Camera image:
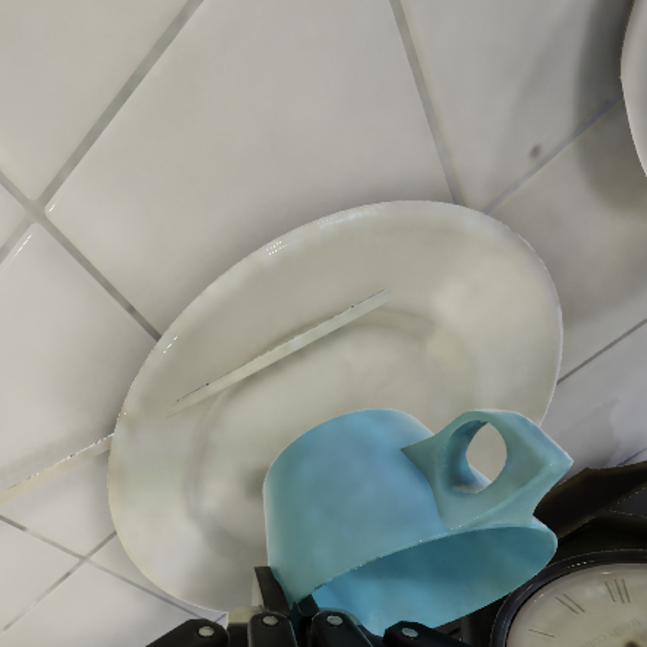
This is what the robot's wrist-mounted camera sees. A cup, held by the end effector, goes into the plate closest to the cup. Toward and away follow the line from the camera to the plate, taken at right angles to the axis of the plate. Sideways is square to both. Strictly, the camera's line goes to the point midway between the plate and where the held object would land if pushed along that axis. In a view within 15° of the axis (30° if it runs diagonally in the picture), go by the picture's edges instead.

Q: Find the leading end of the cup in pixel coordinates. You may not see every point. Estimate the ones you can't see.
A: (340, 467)
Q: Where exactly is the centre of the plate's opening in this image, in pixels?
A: (338, 478)
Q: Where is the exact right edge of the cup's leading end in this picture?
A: (419, 424)
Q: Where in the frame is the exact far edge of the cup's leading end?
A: (366, 499)
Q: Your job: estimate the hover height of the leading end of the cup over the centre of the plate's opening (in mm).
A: 8.1 mm
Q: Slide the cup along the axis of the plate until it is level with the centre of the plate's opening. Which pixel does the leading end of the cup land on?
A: (332, 457)
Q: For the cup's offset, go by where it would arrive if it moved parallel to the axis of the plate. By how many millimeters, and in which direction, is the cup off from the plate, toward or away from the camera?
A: 13.4 mm toward the camera
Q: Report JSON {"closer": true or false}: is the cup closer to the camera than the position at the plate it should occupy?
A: {"closer": true}
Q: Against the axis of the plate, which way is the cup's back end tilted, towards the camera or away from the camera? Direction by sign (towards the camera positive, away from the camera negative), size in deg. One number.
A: -8.8
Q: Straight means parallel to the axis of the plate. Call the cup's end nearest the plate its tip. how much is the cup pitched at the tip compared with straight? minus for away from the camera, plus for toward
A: +8.8°
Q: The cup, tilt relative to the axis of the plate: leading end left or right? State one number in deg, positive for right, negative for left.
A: +9.5
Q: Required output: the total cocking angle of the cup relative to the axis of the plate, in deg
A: 12.9 degrees
